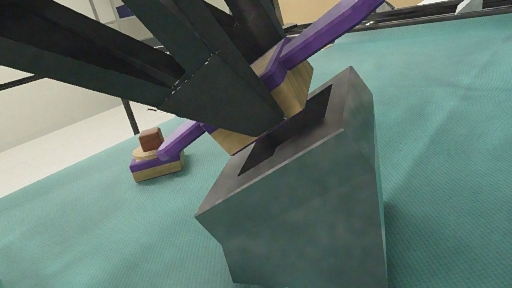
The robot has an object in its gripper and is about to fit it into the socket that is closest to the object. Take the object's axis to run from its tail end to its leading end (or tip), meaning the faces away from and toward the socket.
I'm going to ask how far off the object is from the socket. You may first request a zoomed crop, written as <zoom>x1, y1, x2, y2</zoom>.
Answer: <zoom>210, 30, 390, 210</zoom>
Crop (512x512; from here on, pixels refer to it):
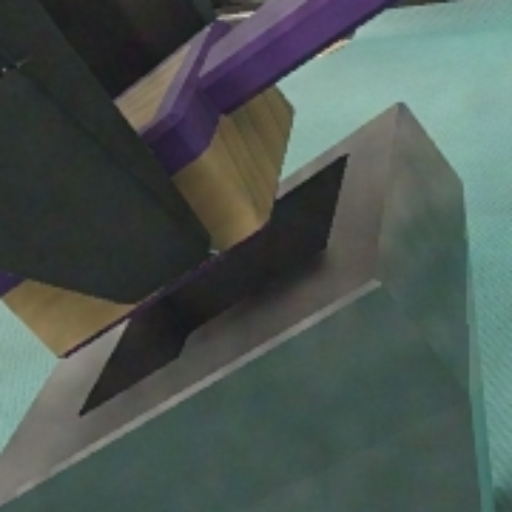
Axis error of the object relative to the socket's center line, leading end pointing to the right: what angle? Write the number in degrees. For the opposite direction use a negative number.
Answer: +1
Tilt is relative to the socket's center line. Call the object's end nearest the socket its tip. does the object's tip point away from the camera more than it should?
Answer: yes
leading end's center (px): (184, 234)
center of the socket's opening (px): (218, 279)
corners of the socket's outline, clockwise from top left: (148, 285), (349, 150), (321, 270), (74, 421)
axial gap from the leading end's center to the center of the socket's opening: 6.9 mm
